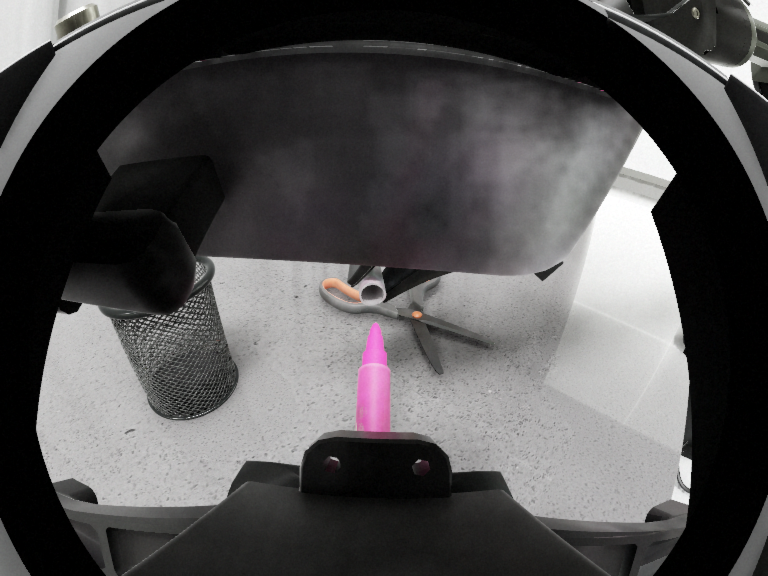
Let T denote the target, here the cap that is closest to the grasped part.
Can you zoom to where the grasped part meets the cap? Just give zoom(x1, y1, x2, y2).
zoom(300, 260, 430, 390)
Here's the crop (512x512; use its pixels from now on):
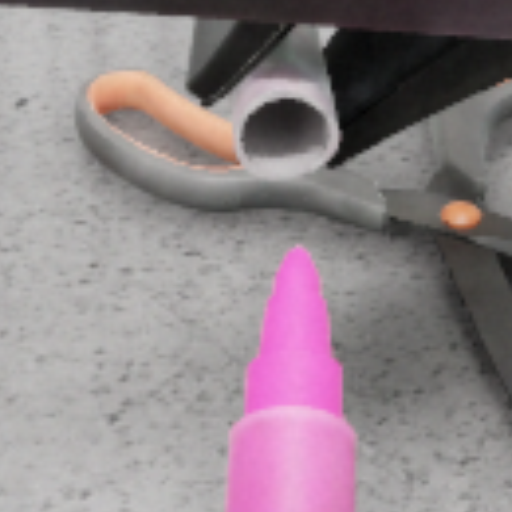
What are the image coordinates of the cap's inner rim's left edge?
(240, 143)
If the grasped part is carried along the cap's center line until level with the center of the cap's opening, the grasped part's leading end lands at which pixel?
(283, 154)
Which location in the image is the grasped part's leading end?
(298, 248)
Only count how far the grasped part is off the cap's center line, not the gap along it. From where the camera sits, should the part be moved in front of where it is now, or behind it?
in front
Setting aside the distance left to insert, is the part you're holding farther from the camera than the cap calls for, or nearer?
Farther
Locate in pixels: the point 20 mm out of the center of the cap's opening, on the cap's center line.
(298, 219)
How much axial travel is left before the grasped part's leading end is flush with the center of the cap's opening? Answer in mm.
22 mm
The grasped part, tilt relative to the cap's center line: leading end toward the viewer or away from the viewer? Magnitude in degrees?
22° toward
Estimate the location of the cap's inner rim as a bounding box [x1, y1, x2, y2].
[241, 97, 329, 173]
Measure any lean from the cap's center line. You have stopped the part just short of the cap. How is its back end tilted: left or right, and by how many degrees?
Left, 9°
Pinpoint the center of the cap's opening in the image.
(285, 136)
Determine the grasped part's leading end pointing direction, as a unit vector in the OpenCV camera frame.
[0.01, -0.80, 0.59]
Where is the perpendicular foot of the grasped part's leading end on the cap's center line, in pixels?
(299, 230)
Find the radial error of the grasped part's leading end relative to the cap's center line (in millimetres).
3
